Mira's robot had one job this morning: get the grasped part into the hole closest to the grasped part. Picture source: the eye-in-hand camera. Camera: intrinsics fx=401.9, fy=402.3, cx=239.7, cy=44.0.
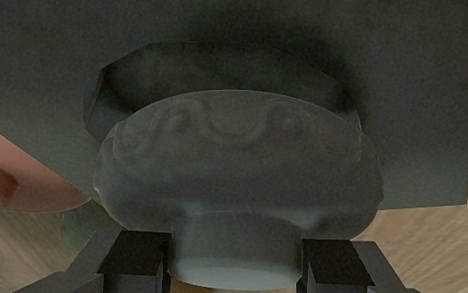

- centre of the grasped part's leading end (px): (240, 149)
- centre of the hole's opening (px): (220, 134)
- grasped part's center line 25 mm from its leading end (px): (234, 269)
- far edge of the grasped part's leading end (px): (234, 191)
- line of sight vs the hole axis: 60°
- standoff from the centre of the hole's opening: 3.2 mm
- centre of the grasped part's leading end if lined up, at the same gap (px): (219, 146)
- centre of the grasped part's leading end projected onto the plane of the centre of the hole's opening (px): (241, 137)
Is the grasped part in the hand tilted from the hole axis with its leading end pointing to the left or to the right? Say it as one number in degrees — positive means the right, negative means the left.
-1
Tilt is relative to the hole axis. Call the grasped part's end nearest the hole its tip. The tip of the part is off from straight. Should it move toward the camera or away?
away
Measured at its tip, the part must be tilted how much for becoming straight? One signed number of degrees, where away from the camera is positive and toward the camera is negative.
+4°
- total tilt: 4°
